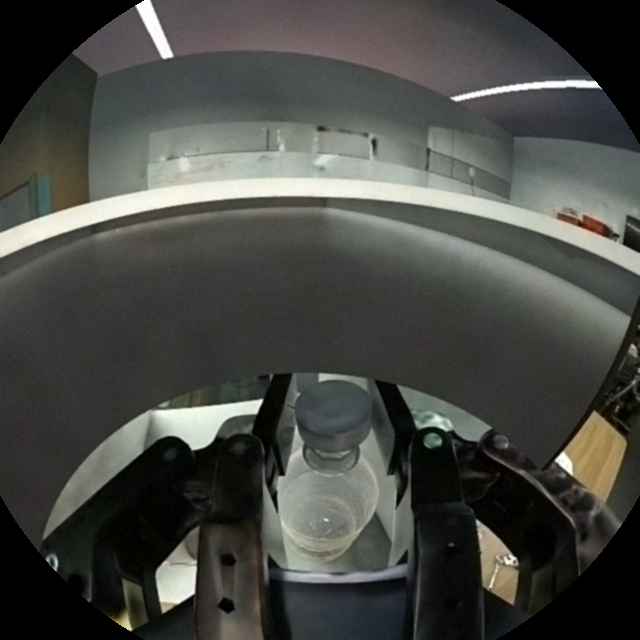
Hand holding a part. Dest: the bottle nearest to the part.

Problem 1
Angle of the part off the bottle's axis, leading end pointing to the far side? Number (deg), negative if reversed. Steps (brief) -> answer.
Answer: If it were straight, the part would be seen about 39° from end-on
It's seen about 40° from end-on
Its rear end leans 40 - 39 = 1° to the far side, so its leading end points to the near side
=> -1
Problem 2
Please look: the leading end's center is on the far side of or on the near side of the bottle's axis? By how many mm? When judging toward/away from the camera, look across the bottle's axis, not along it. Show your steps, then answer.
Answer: Leading end at (334, 423), bottle at (332, 441)
Gap along the axis ≈ 19.6 mm
Pushed straight on, it lands at (331, 450)
Its miss has a component of 9.7 px to the near side
Scale that way ≈ 1.82 px/mm
Offset = 9.7 / 1.82 = 5.3 mm
=> Near side, 5.3 mm
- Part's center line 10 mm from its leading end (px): (333, 405)
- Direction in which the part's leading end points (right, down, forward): [0.08, 0.90, 0.44]
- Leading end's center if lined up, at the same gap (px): (335, 413)
